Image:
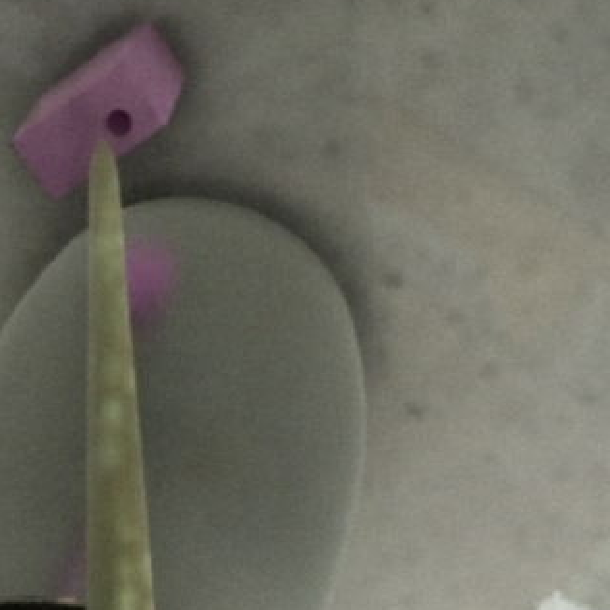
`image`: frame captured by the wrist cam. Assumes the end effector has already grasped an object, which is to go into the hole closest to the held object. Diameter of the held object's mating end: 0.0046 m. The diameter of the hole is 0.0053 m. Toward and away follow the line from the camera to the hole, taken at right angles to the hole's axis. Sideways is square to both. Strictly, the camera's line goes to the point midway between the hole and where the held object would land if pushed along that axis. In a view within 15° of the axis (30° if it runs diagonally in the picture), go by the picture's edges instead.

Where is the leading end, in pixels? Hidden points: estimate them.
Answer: (102, 145)
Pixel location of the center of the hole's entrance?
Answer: (119, 123)
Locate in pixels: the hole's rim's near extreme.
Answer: (125, 111)
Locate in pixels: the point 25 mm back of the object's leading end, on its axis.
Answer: (103, 187)
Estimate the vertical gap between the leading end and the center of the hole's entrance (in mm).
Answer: 6.1
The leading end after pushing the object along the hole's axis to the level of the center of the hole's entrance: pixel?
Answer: (107, 134)
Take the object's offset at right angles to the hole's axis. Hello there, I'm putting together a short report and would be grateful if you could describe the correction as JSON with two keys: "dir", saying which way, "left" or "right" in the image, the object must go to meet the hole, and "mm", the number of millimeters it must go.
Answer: {"dir": "right", "mm": 1.0}
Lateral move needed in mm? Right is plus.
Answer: 1.0 mm
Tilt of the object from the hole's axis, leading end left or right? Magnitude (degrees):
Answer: 9 deg left
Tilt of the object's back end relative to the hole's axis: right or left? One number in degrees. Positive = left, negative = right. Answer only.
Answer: -9
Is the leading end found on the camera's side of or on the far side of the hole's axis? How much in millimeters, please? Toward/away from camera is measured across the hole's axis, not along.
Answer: 3.3 mm to the far side
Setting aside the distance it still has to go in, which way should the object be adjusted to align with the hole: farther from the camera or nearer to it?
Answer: Nearer
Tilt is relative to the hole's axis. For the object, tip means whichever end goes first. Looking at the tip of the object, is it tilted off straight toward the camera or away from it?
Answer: Away
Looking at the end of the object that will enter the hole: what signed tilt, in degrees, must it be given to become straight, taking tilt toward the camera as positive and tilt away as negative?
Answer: 6°
